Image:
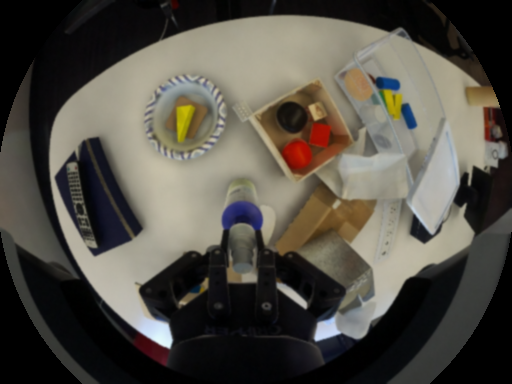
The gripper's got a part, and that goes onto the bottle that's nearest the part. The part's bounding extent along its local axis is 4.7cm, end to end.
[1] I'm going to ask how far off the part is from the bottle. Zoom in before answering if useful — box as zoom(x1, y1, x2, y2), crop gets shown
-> zoom(190, 180, 290, 280)
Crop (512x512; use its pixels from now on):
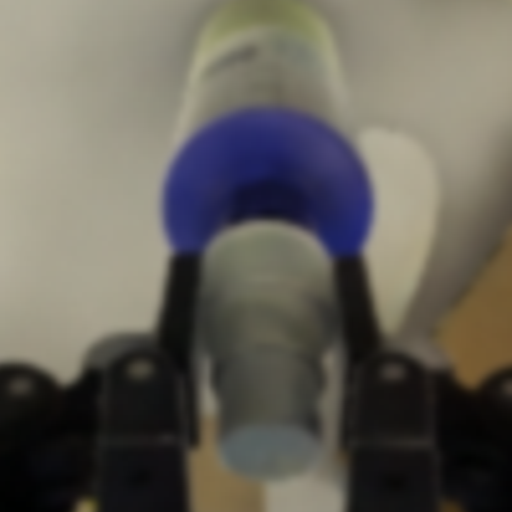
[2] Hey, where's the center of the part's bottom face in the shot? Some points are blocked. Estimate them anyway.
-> (265, 273)
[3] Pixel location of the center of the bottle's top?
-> (266, 250)
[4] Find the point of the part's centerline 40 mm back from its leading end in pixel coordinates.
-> (265, 420)
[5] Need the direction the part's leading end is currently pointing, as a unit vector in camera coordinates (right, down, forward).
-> [-0.06, -0.44, 0.89]
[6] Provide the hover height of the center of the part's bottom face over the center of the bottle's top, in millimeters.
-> 12.9 mm
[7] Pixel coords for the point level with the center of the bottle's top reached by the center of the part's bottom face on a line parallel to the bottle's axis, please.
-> (265, 243)
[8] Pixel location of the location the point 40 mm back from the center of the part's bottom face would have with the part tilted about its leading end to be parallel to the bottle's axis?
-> (268, 394)
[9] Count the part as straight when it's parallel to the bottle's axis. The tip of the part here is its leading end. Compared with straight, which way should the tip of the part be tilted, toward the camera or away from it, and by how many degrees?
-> Away from the camera, 9°
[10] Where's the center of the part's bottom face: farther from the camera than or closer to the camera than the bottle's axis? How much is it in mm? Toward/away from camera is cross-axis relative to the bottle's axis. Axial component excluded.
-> closer, 1.8 mm
